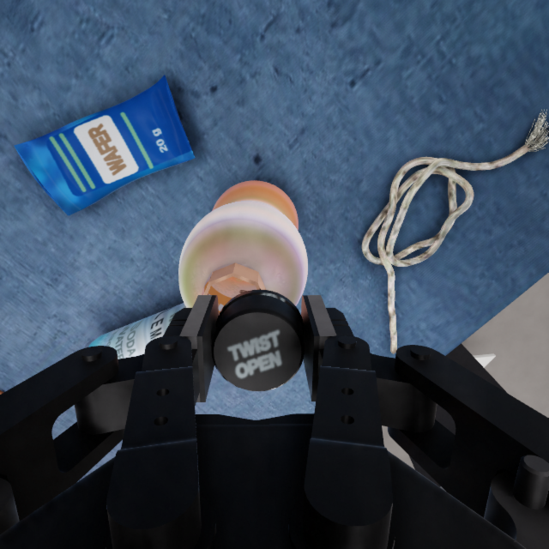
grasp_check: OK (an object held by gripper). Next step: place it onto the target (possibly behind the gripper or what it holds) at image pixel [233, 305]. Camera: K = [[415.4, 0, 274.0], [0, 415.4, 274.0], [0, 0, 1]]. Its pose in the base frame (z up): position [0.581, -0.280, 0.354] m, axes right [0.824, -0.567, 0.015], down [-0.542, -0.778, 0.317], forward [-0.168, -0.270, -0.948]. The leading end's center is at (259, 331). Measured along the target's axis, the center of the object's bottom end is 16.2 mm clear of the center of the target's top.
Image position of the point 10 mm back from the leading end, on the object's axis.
(259, 343)
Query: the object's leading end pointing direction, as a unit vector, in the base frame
[-0.01, -0.01, -1.00]
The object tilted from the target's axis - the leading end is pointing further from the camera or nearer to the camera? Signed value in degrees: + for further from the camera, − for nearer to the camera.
1.1
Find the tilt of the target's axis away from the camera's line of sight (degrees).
23.2 deg
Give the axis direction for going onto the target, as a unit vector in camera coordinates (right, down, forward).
[-0.01, -0.32, 0.95]
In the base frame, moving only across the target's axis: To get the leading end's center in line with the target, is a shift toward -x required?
Yes
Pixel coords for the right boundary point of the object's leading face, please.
(303, 336)
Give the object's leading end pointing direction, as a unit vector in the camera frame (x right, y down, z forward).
[-0.02, -0.30, 0.95]
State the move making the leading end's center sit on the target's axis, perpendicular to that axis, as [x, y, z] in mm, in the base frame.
[-6.8, 9.2, 0.0]
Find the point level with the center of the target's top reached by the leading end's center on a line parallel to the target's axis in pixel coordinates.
(260, 313)
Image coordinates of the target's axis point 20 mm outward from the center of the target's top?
(229, 326)
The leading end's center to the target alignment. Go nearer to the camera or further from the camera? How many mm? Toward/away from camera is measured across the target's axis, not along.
Nearer, 2.3 mm
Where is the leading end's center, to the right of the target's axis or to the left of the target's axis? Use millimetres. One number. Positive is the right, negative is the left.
11.3
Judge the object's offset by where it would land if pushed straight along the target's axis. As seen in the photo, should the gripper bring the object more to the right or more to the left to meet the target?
It should bring it more to the left.
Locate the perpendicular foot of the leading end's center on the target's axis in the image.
(230, 322)
